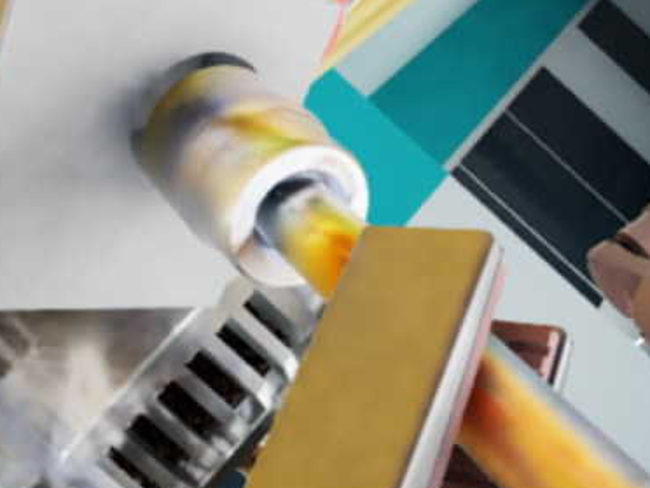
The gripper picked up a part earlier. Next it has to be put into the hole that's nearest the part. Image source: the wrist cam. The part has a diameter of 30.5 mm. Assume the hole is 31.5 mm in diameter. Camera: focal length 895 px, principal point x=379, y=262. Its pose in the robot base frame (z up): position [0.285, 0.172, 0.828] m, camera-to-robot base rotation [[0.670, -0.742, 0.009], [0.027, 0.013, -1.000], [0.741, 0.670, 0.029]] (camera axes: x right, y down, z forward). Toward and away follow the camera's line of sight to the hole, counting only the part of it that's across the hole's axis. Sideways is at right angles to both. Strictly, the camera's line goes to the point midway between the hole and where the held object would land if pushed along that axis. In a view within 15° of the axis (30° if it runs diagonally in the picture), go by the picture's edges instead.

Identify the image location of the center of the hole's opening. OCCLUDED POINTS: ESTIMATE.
x=202, y=124
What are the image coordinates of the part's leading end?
x=216, y=139
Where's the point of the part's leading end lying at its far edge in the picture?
x=262, y=182
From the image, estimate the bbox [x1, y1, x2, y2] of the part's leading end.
[140, 64, 285, 210]
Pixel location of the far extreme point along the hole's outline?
x=243, y=163
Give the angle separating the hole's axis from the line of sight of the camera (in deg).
40.6 degrees
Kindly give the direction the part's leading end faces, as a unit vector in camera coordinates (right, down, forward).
[-0.53, -0.47, 0.71]
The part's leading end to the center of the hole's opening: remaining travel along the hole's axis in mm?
8.9 mm
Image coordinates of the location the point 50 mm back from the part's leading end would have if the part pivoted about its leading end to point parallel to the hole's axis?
x=369, y=281
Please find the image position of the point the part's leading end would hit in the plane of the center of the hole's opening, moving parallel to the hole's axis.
x=193, y=119
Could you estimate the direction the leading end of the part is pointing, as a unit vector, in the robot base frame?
[0.00, -0.73, -0.69]
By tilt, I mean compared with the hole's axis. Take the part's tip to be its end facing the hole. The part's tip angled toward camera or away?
away
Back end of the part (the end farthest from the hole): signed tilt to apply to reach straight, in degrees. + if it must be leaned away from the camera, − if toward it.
9.7°
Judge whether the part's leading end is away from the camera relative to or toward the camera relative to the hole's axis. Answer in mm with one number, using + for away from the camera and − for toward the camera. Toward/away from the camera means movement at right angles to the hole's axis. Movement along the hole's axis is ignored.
-2.6
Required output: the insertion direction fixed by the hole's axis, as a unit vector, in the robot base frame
[0.00, -0.60, -0.80]
